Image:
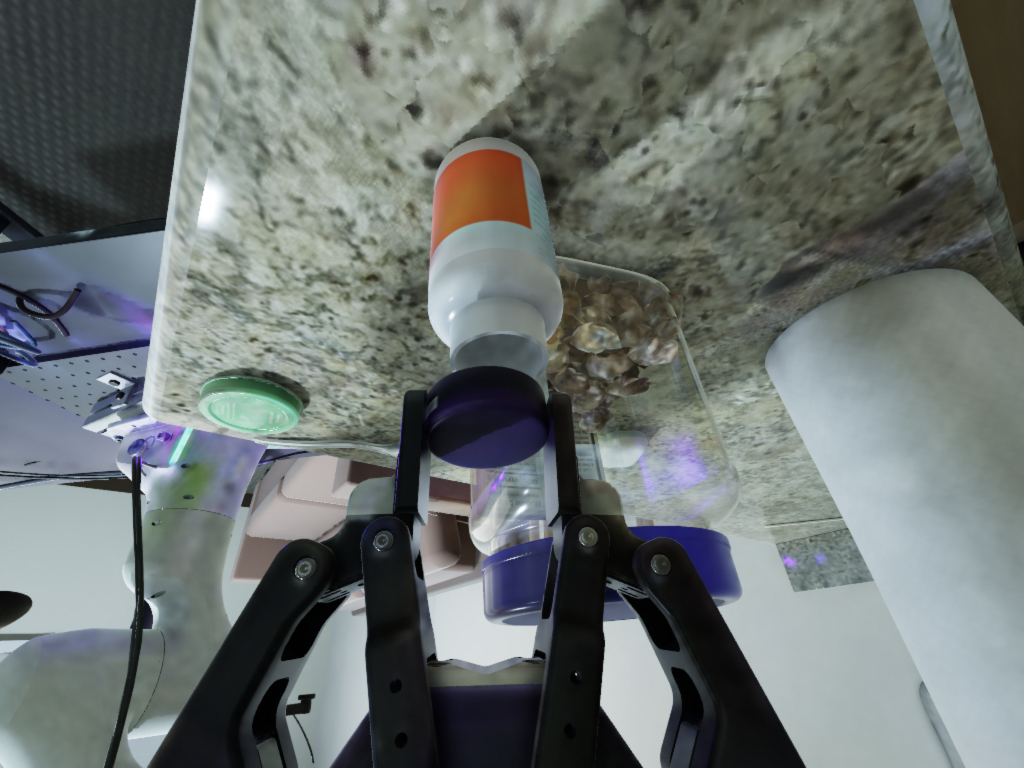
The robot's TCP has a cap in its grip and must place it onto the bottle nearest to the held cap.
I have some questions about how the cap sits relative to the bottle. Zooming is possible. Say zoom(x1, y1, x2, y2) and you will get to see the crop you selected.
zoom(420, 290, 650, 520)
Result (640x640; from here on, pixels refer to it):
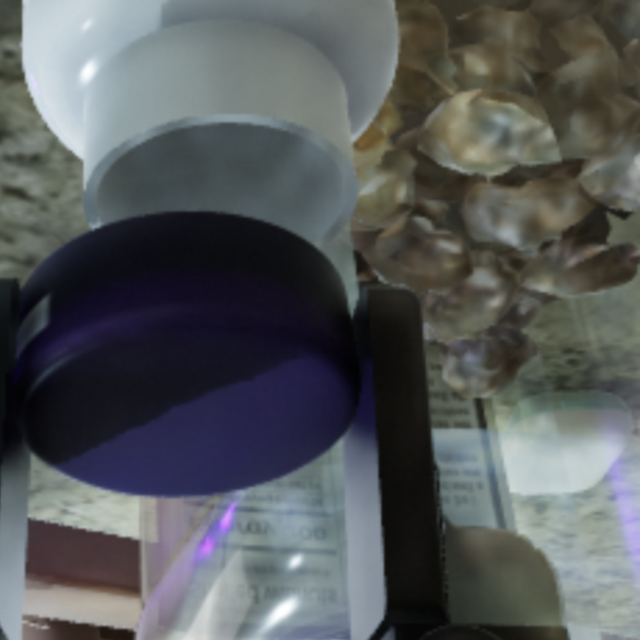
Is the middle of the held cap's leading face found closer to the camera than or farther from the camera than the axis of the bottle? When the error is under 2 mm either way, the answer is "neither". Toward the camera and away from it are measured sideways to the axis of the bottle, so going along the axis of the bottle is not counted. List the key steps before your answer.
Leading end at (183, 315), bottle at (221, 204)
Gap along the axis ≈ 12.7 mm
Pushed straight on, it lands at (180, 229)
Its miss has a component of 24.0 px farther from the camera
Scale that way ≈ 4.63 px/mm
Offset = 24.0 / 4.63 = 5.2 mm
Answer: farther
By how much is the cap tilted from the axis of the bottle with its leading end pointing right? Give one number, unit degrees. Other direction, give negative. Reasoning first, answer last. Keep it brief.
Leading end at (183, 315)
10 mm back along its center line: (187, 385)
If it were straight, that would be at (186, 389)
The difference has a component of 1.3 px right
At about 8.6 px/mm, that's 1.3 / 8.6 = 0.2 mm
Its back end leans asin(0.2 / 10) = 1° that way, so its leading end points left
Answer: -1
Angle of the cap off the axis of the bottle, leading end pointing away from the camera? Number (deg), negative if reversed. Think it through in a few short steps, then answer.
If it were straight, the cap would be seen about 59° from end-on
It's seen about 54° from end-on
Its back end leans 59 - 54 = 5° closer to the camera, so its leading end points farther from the camera
Answer: 5
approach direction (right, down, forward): [-0.06, -0.83, 0.55]
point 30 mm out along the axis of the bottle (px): (235, 424)
